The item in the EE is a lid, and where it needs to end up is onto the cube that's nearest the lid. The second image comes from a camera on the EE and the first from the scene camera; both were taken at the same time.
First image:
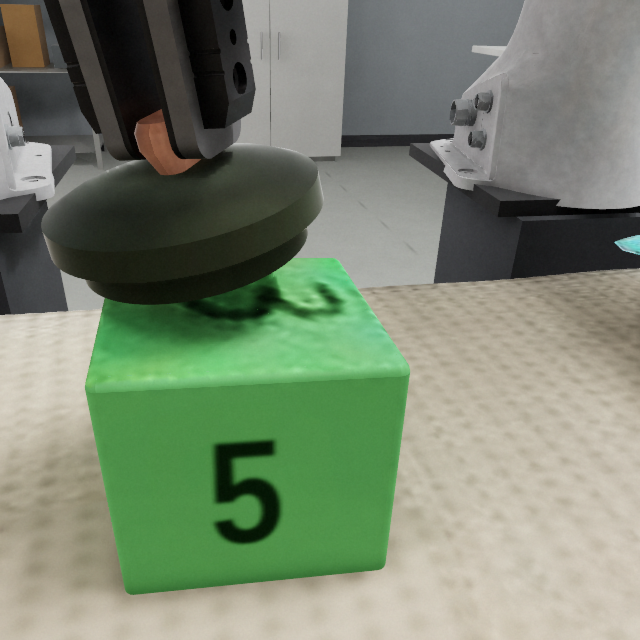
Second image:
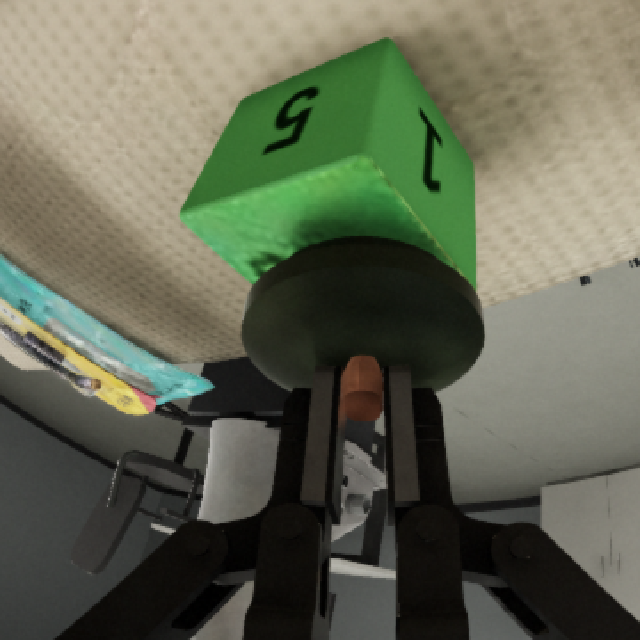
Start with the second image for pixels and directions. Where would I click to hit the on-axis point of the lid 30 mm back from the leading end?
(361, 396)

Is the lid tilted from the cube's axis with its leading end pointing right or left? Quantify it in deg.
Left, 6°

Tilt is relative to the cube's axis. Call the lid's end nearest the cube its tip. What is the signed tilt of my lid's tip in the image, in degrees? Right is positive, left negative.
-6°

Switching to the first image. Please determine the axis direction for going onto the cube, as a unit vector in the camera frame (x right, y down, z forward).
[-0.03, 0.88, 0.48]

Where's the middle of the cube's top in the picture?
(239, 302)

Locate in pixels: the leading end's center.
(198, 245)

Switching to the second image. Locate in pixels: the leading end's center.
(363, 307)

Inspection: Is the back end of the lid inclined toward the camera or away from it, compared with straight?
The back end is inclined 8° toward the camera.

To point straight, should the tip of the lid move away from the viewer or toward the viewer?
toward

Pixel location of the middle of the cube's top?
(326, 263)

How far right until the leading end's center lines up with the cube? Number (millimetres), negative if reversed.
-13.1

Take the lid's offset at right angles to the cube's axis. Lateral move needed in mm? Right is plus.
-13.1 mm

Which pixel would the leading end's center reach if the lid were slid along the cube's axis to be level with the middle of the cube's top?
(368, 274)

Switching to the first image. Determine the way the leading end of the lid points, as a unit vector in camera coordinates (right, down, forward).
[0.13, 0.83, 0.54]

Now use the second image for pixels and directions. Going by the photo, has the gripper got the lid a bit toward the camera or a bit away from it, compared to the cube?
A bit away from the camera, 1.4 mm.

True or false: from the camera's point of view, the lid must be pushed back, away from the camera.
False

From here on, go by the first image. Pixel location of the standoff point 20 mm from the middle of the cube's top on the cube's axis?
(236, 227)

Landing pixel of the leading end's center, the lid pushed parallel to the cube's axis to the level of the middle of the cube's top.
(201, 288)

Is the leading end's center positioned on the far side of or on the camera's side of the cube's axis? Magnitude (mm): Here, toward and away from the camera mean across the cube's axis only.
Far side, 9.3 mm

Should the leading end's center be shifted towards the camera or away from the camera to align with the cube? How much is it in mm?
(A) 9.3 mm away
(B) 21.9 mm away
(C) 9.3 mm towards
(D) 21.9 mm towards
C

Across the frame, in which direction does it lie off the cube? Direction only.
left

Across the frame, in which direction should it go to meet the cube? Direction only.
right
